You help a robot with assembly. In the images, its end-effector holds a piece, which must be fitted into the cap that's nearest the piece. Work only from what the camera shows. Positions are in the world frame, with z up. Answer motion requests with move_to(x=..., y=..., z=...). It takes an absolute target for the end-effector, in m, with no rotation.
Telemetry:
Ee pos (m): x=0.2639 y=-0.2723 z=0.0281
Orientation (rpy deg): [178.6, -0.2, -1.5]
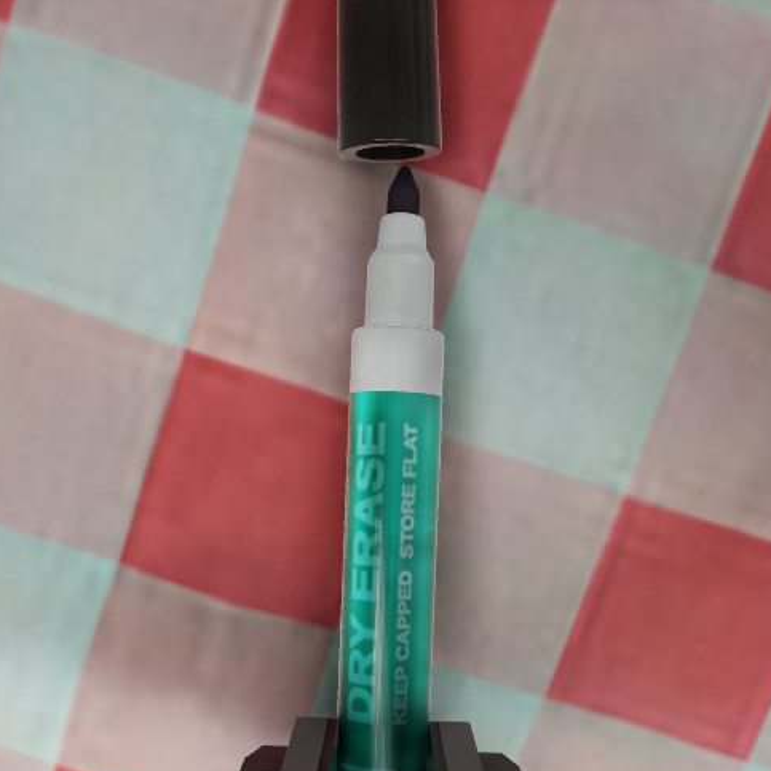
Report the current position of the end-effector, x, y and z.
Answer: x=0.2639 y=-0.2723 z=0.0281
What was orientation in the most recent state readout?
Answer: [178.6, -0.2, -1.5]
